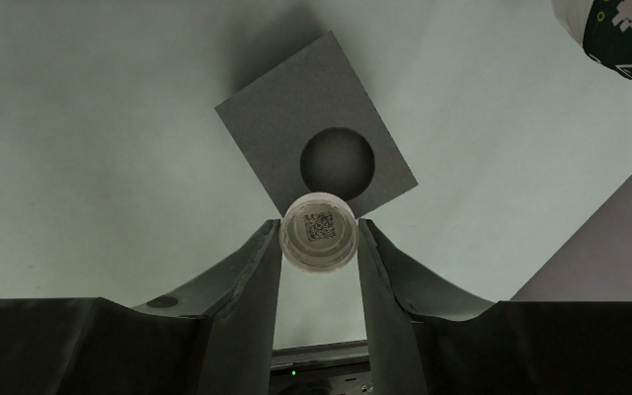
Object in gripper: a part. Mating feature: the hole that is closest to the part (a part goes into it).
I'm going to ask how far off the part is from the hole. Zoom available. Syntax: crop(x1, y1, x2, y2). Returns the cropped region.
crop(190, 100, 480, 390)
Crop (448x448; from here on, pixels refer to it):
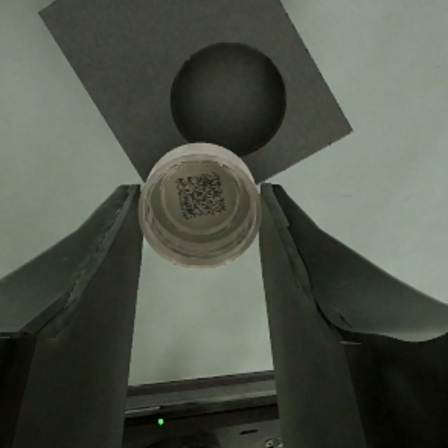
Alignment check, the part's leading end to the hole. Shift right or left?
Right
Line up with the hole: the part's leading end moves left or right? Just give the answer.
Right
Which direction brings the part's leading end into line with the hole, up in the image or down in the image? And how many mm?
Up, 22.8 mm
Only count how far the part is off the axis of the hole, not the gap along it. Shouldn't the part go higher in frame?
Yes
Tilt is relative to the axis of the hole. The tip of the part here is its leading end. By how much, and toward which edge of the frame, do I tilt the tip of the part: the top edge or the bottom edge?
4° toward the bottom edge
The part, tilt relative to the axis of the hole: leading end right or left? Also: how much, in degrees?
Left, 3°
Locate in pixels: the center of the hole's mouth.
[227, 101]
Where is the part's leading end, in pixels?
[200, 194]
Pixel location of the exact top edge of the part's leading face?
[200, 141]
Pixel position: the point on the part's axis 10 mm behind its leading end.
[200, 207]
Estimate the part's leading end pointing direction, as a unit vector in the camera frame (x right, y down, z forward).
[0.03, -0.26, 0.96]
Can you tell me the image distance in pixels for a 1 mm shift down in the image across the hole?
3.4
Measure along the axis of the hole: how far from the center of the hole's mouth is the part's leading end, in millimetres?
Can't tell exactly when looking along the axis: about 14 to 32 mm. A look from the side would help.
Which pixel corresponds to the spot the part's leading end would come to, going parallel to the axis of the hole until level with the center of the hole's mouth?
[205, 177]
